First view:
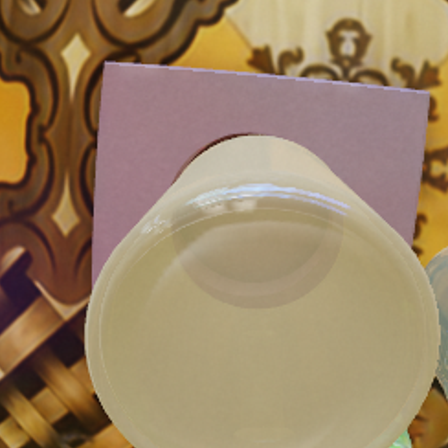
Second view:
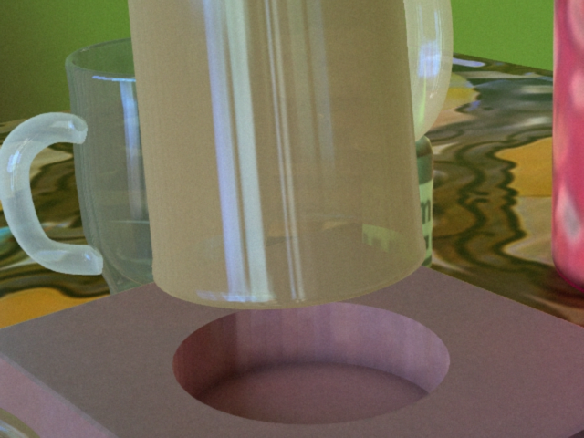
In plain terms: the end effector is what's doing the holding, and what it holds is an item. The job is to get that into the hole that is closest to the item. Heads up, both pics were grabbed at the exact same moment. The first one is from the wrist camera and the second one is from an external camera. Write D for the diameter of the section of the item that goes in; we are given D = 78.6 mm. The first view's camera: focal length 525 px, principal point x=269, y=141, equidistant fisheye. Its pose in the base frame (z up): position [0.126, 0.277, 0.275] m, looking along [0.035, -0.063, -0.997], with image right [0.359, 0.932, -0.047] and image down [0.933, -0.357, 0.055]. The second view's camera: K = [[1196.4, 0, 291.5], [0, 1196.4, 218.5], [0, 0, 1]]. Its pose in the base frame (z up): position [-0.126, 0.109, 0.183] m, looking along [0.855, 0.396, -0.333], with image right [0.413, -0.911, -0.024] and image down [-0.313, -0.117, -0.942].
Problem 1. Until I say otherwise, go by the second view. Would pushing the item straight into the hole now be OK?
Not yet. Swing the item's tail end 4 degrees to the right and 3 degrees toward the viewer, pivoting on its leading end. Move the item 5.6 mm to the right and 3.7 mm toward the viewer. Then slide it straight in.
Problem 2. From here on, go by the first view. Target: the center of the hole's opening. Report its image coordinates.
x=248, y=217
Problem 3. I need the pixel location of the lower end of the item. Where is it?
x=257, y=227
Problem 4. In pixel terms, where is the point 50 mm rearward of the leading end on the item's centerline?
x=259, y=258
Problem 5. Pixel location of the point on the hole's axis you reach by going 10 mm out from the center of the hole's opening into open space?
x=246, y=221
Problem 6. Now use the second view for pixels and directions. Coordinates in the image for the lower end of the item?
x=289, y=260
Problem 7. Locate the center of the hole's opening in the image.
x=310, y=356
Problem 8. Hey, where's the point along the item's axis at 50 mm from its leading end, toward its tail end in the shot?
x=273, y=90
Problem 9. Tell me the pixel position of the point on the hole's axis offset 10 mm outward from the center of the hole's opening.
x=310, y=325
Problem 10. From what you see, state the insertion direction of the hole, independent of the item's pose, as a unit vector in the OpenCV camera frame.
[0.02, 0.94, 0.33]
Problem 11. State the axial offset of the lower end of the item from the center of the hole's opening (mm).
28.8 mm
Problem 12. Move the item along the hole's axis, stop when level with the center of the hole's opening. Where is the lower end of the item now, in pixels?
x=291, y=351
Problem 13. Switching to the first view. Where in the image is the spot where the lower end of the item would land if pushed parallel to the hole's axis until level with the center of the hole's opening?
x=261, y=214
